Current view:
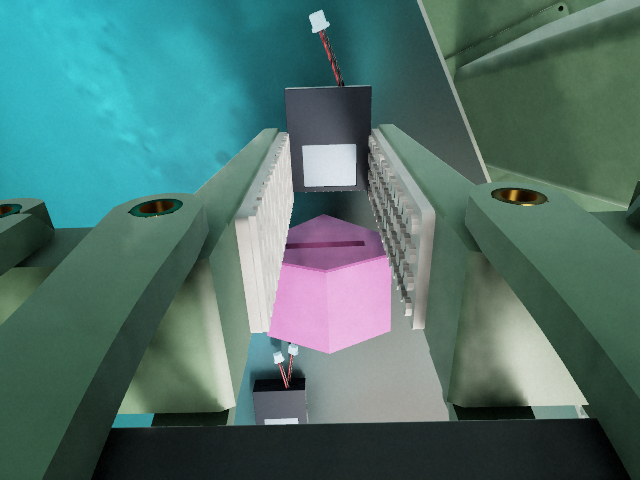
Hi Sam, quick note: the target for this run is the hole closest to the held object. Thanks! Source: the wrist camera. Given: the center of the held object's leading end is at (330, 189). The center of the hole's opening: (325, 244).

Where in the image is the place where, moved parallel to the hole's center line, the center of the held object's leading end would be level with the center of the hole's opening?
(332, 241)
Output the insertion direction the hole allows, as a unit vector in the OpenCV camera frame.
[0.04, 0.95, 0.30]
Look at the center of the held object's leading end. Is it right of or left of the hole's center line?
right
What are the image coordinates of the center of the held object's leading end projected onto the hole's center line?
(323, 191)
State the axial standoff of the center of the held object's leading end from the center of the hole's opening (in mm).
17.4
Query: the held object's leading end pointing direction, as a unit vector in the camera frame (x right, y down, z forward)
[0.04, 0.90, 0.44]
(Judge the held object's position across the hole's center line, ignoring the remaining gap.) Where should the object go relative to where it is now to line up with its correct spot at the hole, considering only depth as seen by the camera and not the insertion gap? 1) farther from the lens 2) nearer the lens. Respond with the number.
2
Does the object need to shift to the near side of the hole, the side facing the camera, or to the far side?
near
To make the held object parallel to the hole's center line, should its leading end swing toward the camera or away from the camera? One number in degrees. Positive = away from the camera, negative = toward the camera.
-9
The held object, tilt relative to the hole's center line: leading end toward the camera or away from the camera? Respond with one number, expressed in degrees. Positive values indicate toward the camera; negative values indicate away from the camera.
-9
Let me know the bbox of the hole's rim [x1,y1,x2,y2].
[284, 240, 365, 249]
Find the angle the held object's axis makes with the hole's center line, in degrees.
9
